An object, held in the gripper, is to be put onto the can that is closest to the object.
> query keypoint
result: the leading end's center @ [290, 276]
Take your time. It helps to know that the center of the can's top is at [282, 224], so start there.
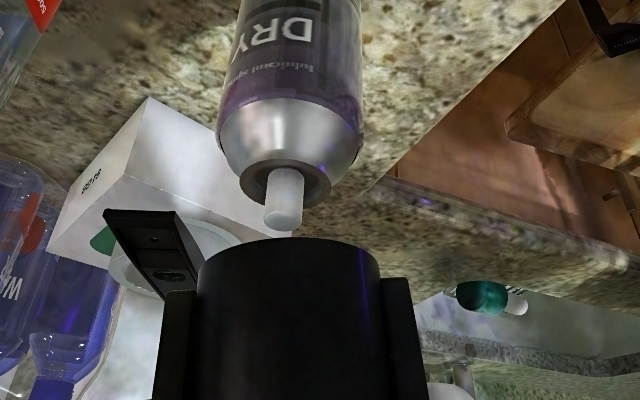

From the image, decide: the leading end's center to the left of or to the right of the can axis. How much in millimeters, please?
Right, 3.7 mm
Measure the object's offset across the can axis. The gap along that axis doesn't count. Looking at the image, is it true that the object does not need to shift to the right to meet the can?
Yes
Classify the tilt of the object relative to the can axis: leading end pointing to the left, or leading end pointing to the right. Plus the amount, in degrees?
Left, 5°
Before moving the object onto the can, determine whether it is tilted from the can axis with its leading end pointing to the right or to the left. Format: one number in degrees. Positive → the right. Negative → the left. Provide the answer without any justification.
-5
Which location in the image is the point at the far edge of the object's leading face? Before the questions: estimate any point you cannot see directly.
[286, 305]
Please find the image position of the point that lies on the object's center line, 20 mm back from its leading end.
[292, 347]
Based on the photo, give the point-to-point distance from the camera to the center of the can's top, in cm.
14.0 cm
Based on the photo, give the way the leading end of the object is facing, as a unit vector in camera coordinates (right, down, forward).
[-0.06, -0.85, 0.52]
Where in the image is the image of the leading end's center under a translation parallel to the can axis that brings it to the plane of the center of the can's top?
[294, 224]
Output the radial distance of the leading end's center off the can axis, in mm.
3.7 mm
